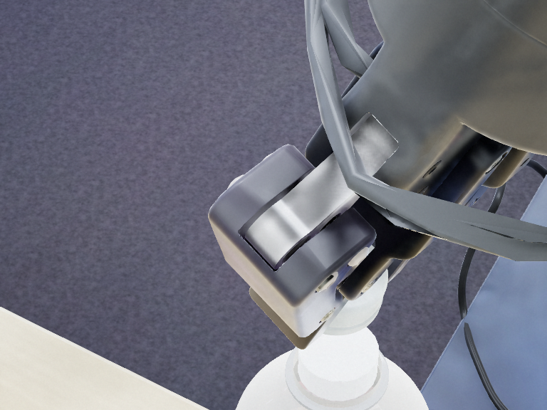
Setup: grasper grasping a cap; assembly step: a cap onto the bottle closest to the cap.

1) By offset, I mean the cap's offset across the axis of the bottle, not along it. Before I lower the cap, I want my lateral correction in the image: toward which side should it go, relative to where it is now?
The right.
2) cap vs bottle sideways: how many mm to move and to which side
3 mm, right
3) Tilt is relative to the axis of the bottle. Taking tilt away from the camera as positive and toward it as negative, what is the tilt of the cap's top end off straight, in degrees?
-5°
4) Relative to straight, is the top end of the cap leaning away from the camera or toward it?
It leans 5 degrees toward the camera.
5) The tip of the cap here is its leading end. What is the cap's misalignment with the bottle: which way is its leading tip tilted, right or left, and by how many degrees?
Left, 11 degrees
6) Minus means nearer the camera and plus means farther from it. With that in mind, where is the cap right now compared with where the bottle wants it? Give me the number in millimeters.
+2 mm
